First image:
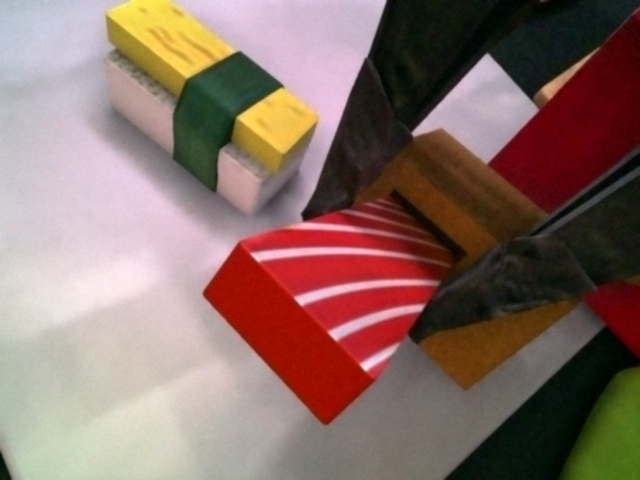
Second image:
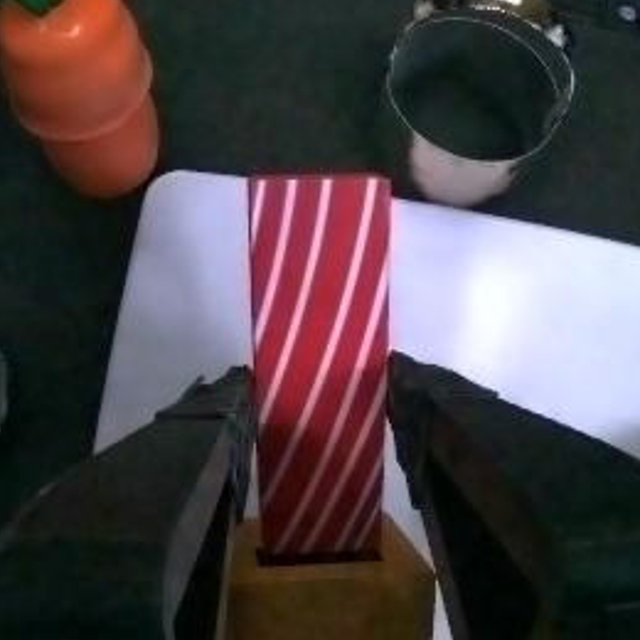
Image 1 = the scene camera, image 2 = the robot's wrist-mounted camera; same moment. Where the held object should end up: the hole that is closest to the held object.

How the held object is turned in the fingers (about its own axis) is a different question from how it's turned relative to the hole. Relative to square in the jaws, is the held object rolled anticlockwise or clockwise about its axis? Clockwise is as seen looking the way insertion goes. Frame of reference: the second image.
anticlockwise

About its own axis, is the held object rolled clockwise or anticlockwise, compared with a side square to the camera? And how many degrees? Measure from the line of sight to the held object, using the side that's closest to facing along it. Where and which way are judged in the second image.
7.7° anticlockwise

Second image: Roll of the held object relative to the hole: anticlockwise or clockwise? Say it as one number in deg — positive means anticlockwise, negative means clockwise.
-1.3

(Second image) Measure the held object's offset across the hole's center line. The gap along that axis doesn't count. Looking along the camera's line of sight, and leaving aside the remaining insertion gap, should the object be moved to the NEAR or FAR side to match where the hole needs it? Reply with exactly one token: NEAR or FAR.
NEAR

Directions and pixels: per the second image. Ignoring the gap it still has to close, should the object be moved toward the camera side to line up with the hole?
Yes

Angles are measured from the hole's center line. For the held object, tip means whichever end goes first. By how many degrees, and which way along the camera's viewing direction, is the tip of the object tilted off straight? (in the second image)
13.0° away from the camera

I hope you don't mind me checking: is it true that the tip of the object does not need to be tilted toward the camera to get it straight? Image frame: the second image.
No
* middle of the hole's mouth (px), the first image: x=417, y=235
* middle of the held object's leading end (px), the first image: x=411, y=239
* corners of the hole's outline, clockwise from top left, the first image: x=394, y=188, x=467, y=253, x=440, y=281, x=371, y=218
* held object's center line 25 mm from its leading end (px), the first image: x=386, y=256
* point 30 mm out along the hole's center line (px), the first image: x=367, y=272
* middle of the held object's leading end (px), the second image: x=319, y=541
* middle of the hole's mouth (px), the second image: x=318, y=554
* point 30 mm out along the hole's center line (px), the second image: x=318, y=416
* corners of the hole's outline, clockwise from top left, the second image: x=254, y=547, x=372, y=541, x=384, y=560, x=258, y=567
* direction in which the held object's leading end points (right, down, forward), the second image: [0.01, 0.90, 0.43]
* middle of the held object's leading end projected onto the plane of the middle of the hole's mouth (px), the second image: x=319, y=552
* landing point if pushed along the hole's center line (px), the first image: x=414, y=236

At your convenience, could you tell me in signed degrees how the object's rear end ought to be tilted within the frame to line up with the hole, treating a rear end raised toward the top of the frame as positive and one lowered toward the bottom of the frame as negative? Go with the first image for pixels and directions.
-9.5°

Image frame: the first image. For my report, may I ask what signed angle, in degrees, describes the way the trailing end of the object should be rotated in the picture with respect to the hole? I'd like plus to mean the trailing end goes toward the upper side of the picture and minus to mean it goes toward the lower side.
-9.5°
